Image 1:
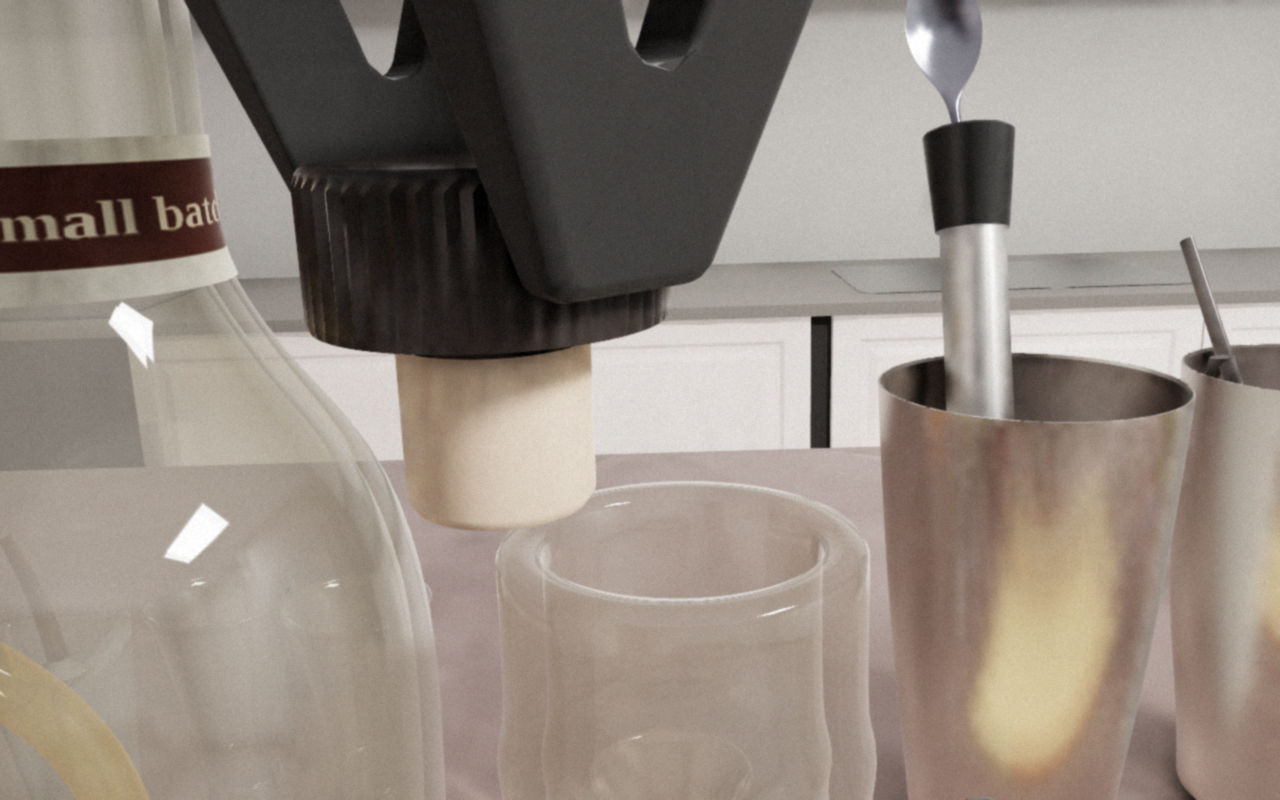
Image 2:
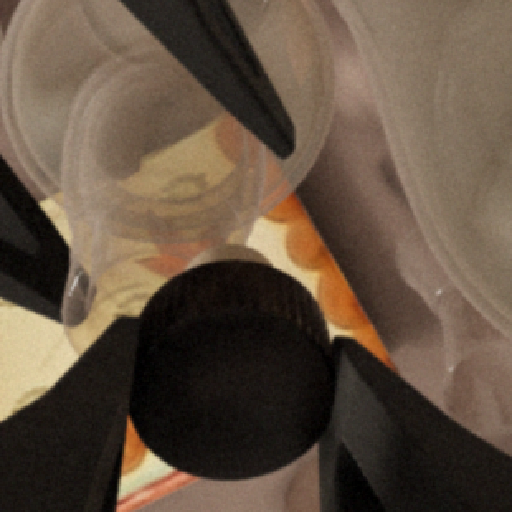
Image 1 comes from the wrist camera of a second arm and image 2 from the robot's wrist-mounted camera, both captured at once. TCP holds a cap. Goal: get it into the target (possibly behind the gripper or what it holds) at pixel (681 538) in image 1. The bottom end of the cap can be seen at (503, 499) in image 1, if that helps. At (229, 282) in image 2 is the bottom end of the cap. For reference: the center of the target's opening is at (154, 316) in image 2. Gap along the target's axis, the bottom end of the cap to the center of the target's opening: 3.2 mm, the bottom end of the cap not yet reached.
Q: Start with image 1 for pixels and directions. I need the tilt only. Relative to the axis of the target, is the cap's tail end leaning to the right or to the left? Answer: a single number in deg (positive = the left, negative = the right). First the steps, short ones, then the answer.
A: Leading end at (503, 499)
20 mm back along its center line: (488, 255)
If it were straight, that would be at (487, 255)
The difference has a component of 1.4 px to the right
At about 12.96 px/mm, that's 1.4 / 12.96 = 0.1 mm
Its tail end leans asin(0.1 / 20) = 0° that way
=> 0
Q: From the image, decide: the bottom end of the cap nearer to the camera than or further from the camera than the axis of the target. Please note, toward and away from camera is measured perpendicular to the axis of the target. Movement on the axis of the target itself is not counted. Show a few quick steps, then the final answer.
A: Image 1: leading end at (503, 499), target at (681, 538)
Image 2: leading end at (229, 282), target at (154, 316)
Let g be the gap along the axis, d the offset away from image 1's camera, and s the offset to the right in image 1
s ≈ -14.4 mm
In image 1 it looks 3.5 mm out along the axis: 0.93 g + 0.36 d + 0.03 s = 3.5
In image 2 it looks 11.4 mm across the axis (right is positive): 0.76 d - 0.65 s = 11.4
Solving: g = 3.2 mm, d = 2.7 mm
=> further
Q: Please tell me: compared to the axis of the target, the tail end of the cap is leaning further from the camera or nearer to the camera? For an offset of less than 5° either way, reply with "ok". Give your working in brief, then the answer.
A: Leading end at (503, 499)
20 mm back along its center line: (488, 255)
If it were straight, that would be at (487, 255)
The difference has a component of 0.5 px nearer to the camera
At about 1.79 px/mm, that's 0.5 / 1.79 = 0.3 mm
Its tail end leans asin(0.3 / 20) = 1° that way, so its leading end points further from the camera
=> ok
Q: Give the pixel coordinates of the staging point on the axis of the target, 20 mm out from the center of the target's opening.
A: (675, 293)
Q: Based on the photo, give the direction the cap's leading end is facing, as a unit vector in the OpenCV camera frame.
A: [0.02, 0.97, 0.26]
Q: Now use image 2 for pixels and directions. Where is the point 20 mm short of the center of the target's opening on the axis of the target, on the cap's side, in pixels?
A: (148, 401)
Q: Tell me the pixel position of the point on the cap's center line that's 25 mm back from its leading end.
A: (232, 389)
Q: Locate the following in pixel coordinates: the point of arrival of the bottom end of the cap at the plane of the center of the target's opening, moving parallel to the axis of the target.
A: (228, 271)
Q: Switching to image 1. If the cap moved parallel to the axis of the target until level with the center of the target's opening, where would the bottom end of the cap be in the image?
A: (505, 535)
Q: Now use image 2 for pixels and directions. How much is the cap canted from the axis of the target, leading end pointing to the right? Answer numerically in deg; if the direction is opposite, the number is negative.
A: 1
